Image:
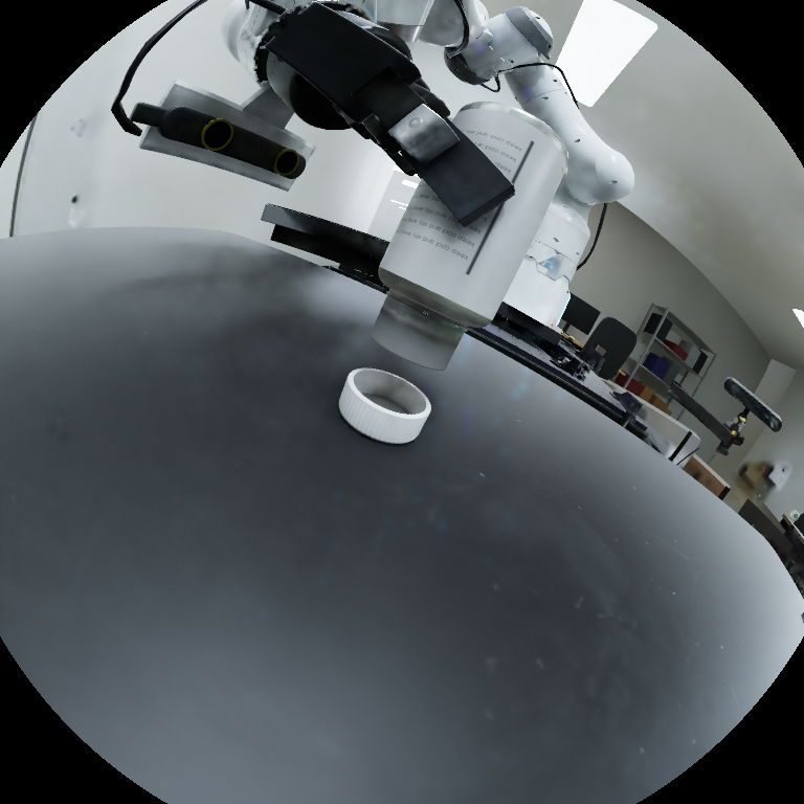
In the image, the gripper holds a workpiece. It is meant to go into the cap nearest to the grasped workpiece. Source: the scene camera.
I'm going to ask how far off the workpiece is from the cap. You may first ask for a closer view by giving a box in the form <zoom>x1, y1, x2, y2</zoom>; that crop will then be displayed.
<zoom>210, 0, 680, 470</zoom>
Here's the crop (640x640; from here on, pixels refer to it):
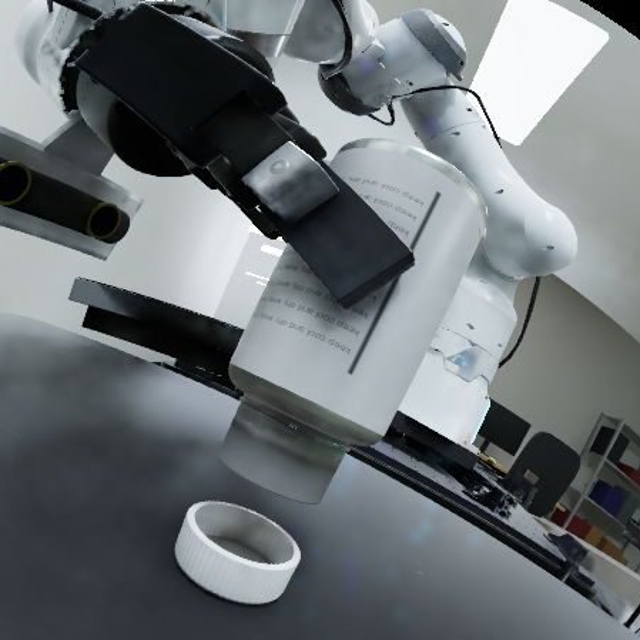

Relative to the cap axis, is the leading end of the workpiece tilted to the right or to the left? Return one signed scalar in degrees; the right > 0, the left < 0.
-1

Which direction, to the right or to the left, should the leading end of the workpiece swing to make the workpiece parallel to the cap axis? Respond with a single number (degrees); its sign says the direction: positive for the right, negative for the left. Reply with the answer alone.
1

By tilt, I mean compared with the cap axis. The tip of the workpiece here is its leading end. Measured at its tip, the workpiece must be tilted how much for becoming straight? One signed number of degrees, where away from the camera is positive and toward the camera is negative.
+4°

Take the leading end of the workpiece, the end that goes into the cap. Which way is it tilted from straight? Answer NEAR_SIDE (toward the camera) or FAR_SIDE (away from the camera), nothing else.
NEAR_SIDE

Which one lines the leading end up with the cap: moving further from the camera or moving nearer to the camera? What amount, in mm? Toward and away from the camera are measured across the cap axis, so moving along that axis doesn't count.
Nearer, 1 mm
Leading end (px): x=269, y=476
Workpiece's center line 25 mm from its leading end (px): x=305, y=402
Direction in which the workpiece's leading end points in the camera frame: [-0.41, 0.83, 0.37]
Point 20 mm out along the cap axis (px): x=269, y=478
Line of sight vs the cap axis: 65°
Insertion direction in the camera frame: [-0.38, 0.81, 0.43]
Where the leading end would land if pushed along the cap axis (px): x=245, y=531
